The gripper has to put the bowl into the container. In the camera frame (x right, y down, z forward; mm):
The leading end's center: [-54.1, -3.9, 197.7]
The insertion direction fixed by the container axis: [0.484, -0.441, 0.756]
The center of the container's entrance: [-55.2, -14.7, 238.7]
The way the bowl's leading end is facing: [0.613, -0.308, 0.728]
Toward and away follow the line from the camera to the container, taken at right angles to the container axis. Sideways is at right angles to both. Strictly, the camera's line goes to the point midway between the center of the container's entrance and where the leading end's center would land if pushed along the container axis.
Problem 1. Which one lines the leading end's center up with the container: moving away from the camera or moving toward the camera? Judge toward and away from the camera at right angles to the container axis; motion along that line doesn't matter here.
Away
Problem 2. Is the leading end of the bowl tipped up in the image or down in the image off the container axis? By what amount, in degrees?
Down, 10°
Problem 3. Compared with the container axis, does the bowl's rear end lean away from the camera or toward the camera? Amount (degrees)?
Away, 4°
